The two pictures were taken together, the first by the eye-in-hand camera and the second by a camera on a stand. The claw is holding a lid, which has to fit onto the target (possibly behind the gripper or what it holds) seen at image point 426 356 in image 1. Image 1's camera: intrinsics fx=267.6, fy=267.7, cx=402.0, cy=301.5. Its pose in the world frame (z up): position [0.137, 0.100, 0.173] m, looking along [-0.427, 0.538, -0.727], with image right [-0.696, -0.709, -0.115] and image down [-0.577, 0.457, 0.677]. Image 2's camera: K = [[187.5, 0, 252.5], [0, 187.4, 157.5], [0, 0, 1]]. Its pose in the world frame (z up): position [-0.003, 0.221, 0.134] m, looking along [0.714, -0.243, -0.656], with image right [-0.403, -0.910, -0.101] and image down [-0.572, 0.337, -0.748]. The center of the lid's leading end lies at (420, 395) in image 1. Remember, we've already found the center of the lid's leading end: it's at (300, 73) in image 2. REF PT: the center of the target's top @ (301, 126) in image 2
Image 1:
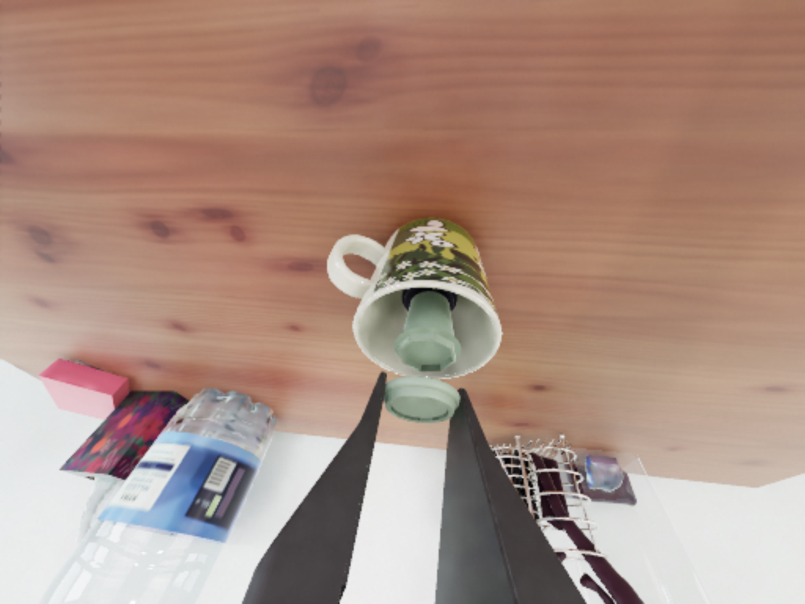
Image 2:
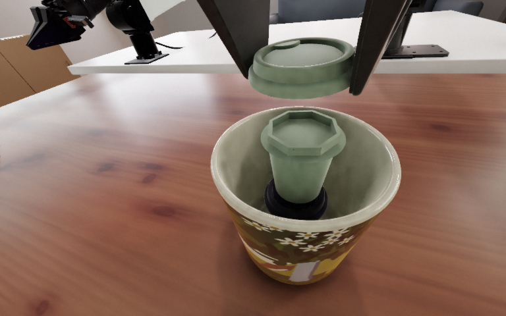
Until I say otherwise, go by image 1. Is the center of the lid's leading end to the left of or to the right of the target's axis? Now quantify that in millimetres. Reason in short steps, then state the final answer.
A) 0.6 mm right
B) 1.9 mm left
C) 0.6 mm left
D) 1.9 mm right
Leading end at (420, 395), target at (426, 356)
Gap along the axis ≈ 21.5 mm
Pushed straight on, it lands at (422, 356)
Its miss has a component of 3.7 px to the left
Scale that way ≈ 1.93 px/mm
Offset = 3.7 / 1.93 = 1.9 mm
Answer: B

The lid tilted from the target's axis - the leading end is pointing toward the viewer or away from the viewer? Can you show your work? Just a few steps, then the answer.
Leading end at (420, 395)
10 mm back along its center line: (418, 417)
If it were straight, that would be at (418, 416)
The difference has a component of 0.7 px away from the viewer
At about 1.01 px/mm, that's 0.7 / 1.01 = 0.7 mm
Its back end leans asin(0.7 / 10) = 4° that way, so its leading end points toward the viewer
Answer: Toward
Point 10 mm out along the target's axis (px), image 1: (425, 373)
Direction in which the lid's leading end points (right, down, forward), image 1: [0.11, -0.73, 0.68]
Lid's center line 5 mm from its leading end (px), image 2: (301, 58)
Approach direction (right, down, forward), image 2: [0.10, 0.75, 0.66]
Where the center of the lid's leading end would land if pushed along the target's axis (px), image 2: (297, 126)

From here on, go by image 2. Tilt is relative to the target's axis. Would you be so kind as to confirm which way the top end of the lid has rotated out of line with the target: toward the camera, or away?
Toward

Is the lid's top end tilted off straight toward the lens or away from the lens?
Toward the lens, 4 degrees.
